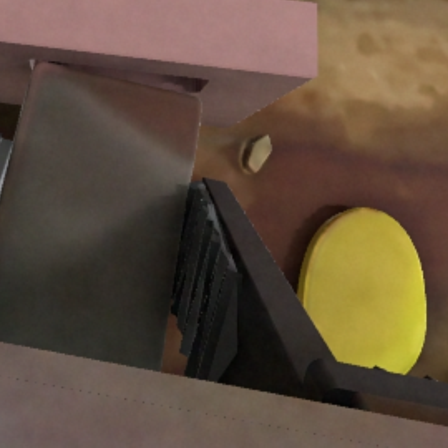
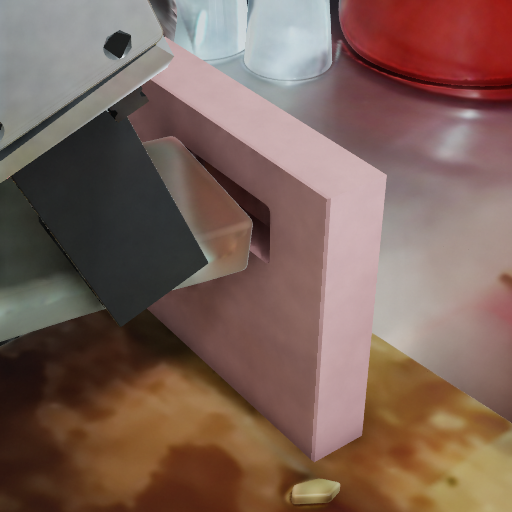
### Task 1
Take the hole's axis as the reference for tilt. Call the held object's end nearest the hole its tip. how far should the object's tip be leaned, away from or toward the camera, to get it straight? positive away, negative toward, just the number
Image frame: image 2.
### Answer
+2.4°
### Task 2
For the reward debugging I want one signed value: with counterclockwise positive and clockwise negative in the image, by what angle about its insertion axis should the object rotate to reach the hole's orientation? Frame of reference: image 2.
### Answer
7.1°
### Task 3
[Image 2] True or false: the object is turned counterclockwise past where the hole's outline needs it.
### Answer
False
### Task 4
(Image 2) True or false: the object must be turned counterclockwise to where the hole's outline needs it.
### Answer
True
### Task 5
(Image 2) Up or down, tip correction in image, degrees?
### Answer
Up 5.7°
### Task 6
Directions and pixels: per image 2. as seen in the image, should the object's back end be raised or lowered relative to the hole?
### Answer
it should be lowered.
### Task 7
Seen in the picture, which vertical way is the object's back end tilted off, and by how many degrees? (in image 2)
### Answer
Up, 5.7°
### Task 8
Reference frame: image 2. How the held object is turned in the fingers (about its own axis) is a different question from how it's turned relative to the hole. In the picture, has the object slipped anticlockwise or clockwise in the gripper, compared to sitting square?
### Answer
clockwise
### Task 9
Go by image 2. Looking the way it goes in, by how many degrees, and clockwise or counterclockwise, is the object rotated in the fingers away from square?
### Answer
It's rotated 2.5° clockwise away from square.
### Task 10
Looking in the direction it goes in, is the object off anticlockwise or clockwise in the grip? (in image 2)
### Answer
clockwise
